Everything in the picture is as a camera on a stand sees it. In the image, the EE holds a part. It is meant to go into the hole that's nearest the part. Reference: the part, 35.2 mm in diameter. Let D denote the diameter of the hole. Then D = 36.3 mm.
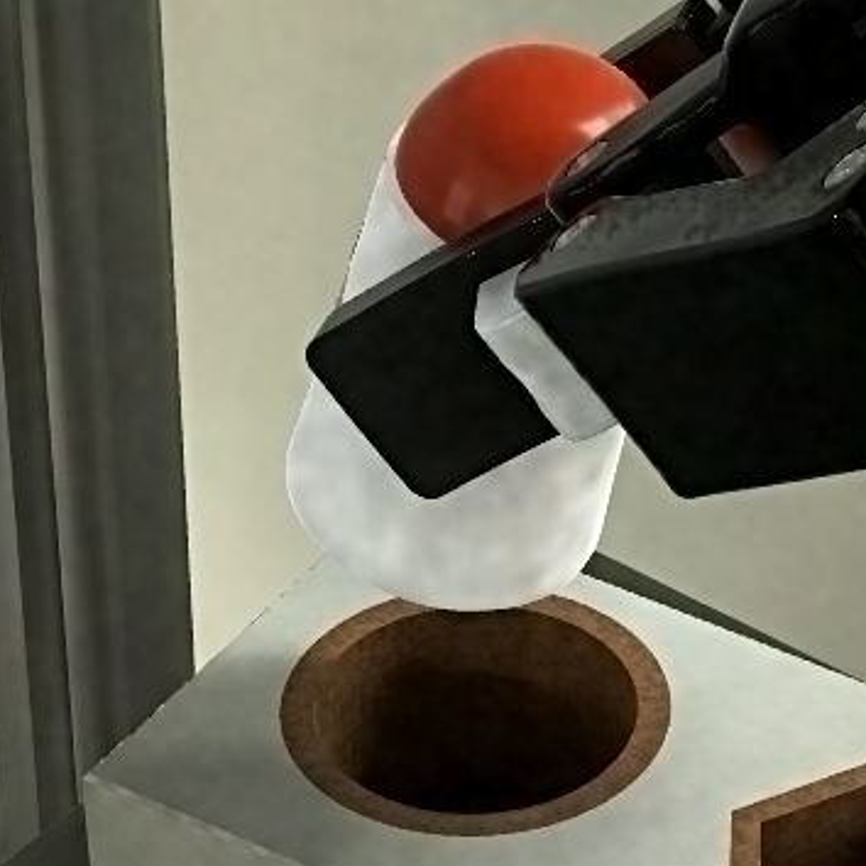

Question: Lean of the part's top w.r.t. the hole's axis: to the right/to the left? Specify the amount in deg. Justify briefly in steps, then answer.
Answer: Bottom at (439, 507)
50 mm back along its center line: (544, 159)
If it were straight, that would be at (425, 123)
The difference has a component of 117.2 px to the right
At about 9.72 px/mm, that's 117.2 / 9.72 = 12.1 mm
Its top leans asin(12.1 / 50) = 14° that way, so its bottom points to the left
=> right, 14°
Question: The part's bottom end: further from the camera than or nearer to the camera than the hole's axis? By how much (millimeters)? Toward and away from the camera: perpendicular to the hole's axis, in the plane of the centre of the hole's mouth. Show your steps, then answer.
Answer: Bottom at (439, 507), hole at (475, 707)
Gap along the axis ≈ 25.1 mm
Pushed straight in, it lands at (446, 683)
Its miss has a component of 24.8 px further from the camera
Scale that way ≈ 5.7 px/mm
Offset = 24.8 / 5.7 = 4.4 mm
=> further, 4.4 mm
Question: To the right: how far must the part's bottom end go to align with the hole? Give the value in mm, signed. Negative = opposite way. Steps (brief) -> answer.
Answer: Bottom at (439, 507), hole at (475, 707)
Gap along the axis ≈ 25.1 mm
Pushed straight in, it lands at (446, 683)
Its miss has a component of 28.5 px to the left
Scale that way ≈ 8.92 px/mm
Offset = 28.5 / 8.92 = 3.2 mm
=> 3.2
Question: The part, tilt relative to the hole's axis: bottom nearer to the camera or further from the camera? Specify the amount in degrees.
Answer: further, 6°
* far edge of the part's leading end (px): (440, 401)
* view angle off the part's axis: 48°
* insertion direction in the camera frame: [-0.01, 0.77, 0.64]
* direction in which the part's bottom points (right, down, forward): [-0.26, 0.69, 0.67]
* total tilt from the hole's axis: 15°
